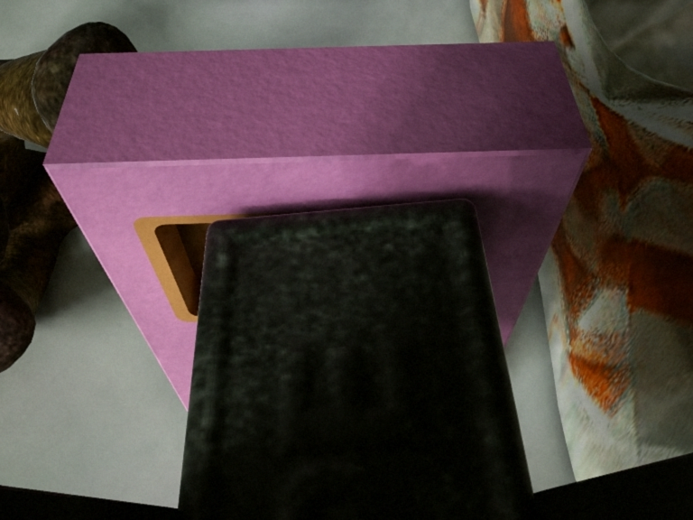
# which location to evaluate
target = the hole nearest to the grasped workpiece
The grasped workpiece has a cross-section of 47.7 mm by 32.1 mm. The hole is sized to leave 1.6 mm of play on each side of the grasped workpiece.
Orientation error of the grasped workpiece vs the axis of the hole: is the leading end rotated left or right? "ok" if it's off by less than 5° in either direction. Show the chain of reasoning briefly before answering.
Leading end at (346, 255)
30 mm back along its center line: (353, 400)
If it were straight, that would be at (352, 400)
The difference has a component of 1.7 px right
At about 5.9 px/mm, that's 1.7 / 5.9 = 0.3 mm
Its rear end leans asin(0.3 / 30) = 1° that way, so its leading end points left
Answer: ok
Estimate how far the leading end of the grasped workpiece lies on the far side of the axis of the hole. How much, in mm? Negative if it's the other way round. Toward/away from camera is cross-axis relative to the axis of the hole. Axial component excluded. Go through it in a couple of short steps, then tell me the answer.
Leading end at (346, 255), hole at (292, 272)
Gap along the axis ≈ 3.3 mm
Pushed straight in, it lands at (345, 241)
Its miss has a component of 30.2 px to the near side
Scale that way ≈ 2.79 px/mm
Offset = 30.2 / 2.79 = 10.8 mm
Answer: -10.8
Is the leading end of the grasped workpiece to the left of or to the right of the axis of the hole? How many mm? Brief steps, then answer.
Leading end at (346, 255), hole at (292, 272)
Gap along the axis ≈ 3.3 mm
Pushed straight in, it lands at (345, 241)
Its miss has a component of 53.2 px right
Scale that way ≈ 4.85 px/mm
Offset = 53.2 / 4.85 = 11.0 mm
Answer: right, 11.0 mm
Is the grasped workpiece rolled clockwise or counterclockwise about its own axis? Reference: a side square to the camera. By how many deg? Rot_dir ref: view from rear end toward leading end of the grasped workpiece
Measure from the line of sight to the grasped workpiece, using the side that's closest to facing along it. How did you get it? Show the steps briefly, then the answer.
Across its leading end, its midline runs from (228, 265) to (467, 244)
Square to the camera, that would run from (226, 261) to (466, 249)
So it's rolled about 3° counterclockwise
Answer: counterclockwise, 3°
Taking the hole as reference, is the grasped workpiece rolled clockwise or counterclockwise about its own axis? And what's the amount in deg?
counterclockwise, 5°
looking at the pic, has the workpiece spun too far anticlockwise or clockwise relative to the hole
anticlockwise
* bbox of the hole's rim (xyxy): [151, 216, 419, 317]
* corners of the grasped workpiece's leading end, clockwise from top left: (206, 216), (473, 192), (462, 287), (245, 305)
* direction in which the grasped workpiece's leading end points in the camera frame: [-0.04, -0.83, 0.56]
